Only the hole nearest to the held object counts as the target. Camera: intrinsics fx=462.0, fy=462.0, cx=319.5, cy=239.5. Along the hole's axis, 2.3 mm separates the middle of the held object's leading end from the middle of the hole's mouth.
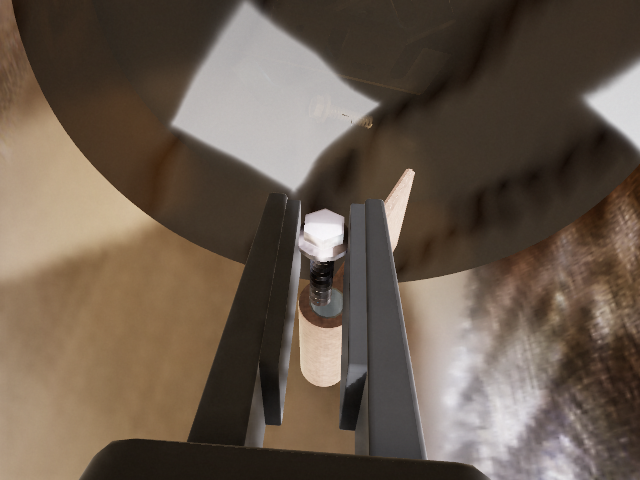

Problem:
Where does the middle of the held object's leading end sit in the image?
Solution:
(320, 299)
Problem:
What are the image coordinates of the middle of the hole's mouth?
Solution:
(327, 302)
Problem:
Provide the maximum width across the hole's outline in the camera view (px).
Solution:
33 px
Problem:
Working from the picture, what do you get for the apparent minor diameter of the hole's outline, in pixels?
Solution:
28 px
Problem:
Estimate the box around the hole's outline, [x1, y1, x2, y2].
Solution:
[311, 288, 343, 316]
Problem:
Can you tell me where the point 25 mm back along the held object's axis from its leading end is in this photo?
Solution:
(323, 232)
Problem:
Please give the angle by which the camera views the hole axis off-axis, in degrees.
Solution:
30 deg
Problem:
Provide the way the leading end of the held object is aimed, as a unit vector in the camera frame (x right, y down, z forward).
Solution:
[-0.03, 0.68, 0.73]
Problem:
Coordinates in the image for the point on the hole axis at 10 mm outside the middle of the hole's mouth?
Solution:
(328, 281)
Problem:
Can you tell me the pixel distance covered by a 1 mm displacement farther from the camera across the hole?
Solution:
3.3
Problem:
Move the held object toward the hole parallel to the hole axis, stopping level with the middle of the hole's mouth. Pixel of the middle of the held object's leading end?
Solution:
(320, 303)
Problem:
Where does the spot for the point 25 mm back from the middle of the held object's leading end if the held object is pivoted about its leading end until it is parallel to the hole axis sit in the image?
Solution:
(322, 240)
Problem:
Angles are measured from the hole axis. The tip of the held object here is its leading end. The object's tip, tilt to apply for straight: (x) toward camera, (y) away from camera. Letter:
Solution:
y
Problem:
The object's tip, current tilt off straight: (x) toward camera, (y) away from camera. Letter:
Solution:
x
